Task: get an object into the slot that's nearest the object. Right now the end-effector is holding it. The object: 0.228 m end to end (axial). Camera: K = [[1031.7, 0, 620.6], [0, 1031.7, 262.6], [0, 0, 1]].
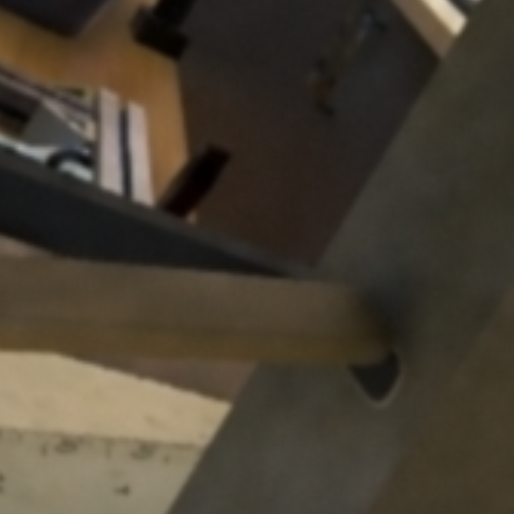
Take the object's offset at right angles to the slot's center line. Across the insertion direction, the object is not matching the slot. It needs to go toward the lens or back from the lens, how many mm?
Back from the lens, 1.2 mm.

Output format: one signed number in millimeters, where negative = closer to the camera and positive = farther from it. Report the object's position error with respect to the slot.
-1.2

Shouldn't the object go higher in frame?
No

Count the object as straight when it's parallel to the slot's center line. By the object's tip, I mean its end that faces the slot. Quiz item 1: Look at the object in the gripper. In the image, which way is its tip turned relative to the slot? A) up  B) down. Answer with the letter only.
A

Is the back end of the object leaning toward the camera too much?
No

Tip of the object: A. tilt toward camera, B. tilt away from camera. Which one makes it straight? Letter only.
B

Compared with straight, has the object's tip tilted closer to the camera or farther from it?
Closer to the camera.
